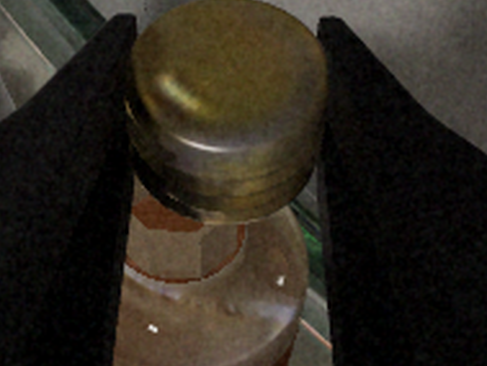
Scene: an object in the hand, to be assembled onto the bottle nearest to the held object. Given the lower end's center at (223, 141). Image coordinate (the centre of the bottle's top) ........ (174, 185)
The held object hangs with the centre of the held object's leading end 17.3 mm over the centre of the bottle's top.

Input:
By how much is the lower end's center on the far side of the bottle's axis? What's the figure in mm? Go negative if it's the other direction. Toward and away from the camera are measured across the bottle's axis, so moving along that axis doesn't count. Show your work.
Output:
Lower end at (223, 141), bottle at (174, 185)
Gap along the axis ≈ 17.3 mm
Pushed straight on, it lands at (222, 203)
Its miss has a component of 18.5 px nearer to the camera
Scale that way ≈ 5.31 px/mm
Offset = 18.5 / 5.31 = 3.5 mm
Answer: -3.5

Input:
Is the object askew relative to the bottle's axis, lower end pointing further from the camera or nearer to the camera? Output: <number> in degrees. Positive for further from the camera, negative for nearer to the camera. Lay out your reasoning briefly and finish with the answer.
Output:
If it were straight, the object would be seen about 35° from end-on
It's seen about 30° from end-on
Its upper end leans 35 - 30 = 5° nearer to the camera, so its lower end points further from the camera
Answer: 5

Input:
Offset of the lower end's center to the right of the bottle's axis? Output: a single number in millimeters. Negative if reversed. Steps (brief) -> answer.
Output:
Lower end at (223, 141), bottle at (174, 185)
Gap along the axis ≈ 17.3 mm
Pushed straight on, it lands at (222, 203)
Its miss has a component of 46.9 px to the right
Scale that way ≈ 6.5 px/mm
Offset = 46.9 / 6.5 = 7.2 mm
Answer: 7.2

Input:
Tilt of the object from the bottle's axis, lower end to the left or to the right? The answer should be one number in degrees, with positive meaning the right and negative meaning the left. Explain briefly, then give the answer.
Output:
Lower end at (223, 141)
10 mm back along its center line: (225, 102)
If it were straight, that would be at (224, 97)
The difference has a component of 0.5 px to the right
At about 7.77 px/mm, that's 0.5 / 7.77 = 0.1 mm
Its upper end leans asin(0.1 / 10) = 1° that way, so its lower end points to the left
Answer: -1

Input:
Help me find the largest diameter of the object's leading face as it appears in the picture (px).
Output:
190 px

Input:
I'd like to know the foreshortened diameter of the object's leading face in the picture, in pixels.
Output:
158 px
